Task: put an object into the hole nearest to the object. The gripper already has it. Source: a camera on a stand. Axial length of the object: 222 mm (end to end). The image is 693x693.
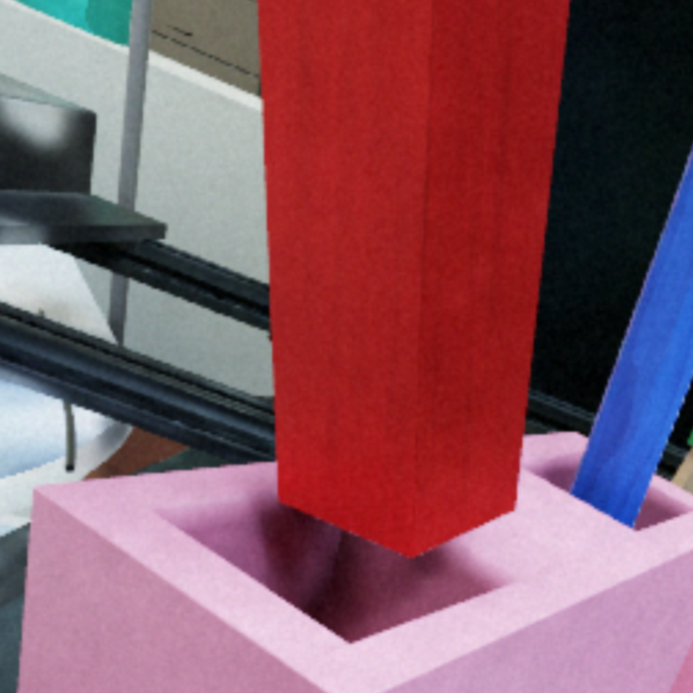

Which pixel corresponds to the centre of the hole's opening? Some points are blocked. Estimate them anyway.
(351, 547)
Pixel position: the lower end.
(402, 507)
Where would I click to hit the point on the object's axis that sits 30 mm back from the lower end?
(415, 144)
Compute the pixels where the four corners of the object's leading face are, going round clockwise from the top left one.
(275, 502), (396, 464), (517, 511), (411, 561)
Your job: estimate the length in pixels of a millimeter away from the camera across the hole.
4.9
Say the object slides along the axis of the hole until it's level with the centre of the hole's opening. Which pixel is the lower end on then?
(391, 550)
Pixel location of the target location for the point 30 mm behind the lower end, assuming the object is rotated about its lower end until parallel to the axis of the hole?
(495, 168)
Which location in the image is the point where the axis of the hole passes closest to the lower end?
(362, 502)
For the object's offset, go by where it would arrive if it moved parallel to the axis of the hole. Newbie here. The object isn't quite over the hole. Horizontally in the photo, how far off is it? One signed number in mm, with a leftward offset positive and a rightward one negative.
-3.4 mm
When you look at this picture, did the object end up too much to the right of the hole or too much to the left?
right
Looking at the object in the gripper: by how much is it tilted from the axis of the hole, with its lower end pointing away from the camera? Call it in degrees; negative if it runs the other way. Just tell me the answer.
1.4
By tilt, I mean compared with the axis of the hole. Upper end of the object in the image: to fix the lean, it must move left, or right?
right
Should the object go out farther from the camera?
No
